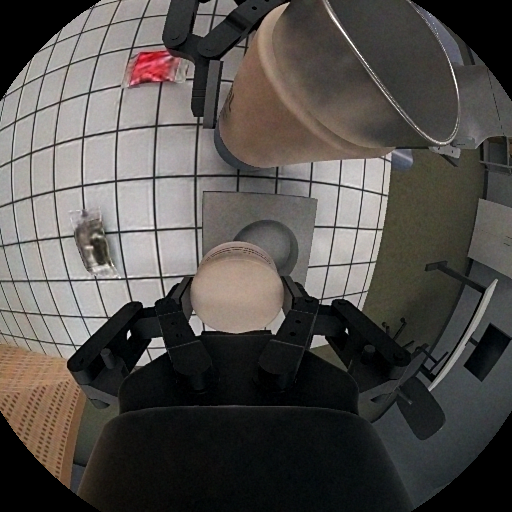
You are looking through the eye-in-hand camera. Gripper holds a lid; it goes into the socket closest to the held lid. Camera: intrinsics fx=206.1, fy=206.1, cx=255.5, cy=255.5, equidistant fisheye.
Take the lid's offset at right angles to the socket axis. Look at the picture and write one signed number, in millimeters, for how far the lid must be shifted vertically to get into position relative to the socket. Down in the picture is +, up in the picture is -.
-10 mm

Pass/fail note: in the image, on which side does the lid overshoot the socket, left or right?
Left

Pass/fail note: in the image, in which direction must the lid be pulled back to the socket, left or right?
Right

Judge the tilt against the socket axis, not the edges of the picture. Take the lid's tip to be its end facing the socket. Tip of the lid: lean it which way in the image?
Left
